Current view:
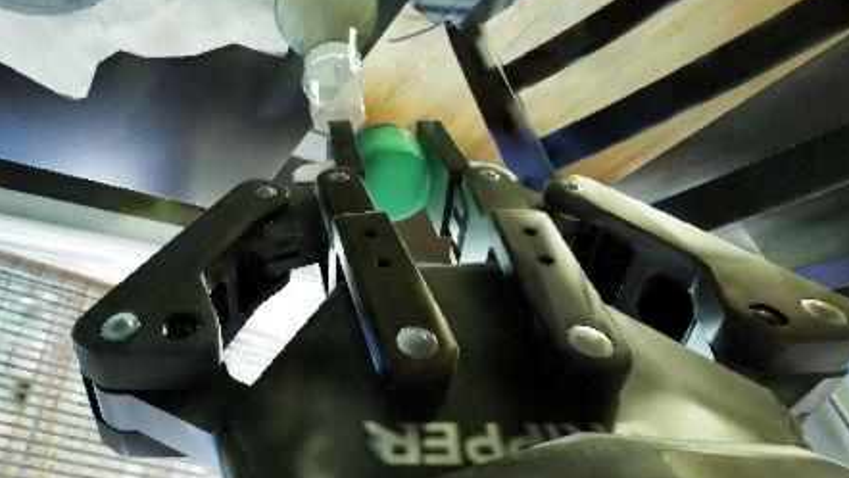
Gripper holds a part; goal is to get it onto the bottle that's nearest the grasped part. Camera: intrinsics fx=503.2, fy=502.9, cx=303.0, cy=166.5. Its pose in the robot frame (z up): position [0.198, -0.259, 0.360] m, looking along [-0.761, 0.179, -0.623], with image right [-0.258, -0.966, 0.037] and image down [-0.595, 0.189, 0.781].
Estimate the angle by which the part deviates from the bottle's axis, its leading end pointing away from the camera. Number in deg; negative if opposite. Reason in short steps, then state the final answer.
If it were straight, the part would be seen about 51° from end-on
It's seen about 30° from end-on
Its tail end leans 51 - 30 = 21° towards the camera, so its leading end points away from the camera
Final answer: 21
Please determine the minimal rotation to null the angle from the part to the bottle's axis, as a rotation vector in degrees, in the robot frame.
[-5, -22, 0]
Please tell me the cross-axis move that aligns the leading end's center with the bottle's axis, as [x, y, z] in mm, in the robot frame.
[-0.3, 13.1, 0.0]
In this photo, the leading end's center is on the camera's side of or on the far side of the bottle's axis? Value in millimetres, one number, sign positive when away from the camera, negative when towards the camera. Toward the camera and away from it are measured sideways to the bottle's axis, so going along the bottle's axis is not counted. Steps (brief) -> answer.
Leading end at [381, 156], bottle at [338, 117]
Gap along the axis ≈ 22.7 mm
Pushed straight on, it lands at [373, 109]
Its miss has a component of 2.5 px towards the camera
Scale that way ≈ 1.88 px/mm
Offset = 2.5 / 1.88 = 1.3 mm
Final answer: -1.3
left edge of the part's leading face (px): [344, 163]
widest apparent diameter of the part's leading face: 75 px
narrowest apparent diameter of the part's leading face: 64 px
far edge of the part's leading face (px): [386, 188]
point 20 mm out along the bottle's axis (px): [343, 158]
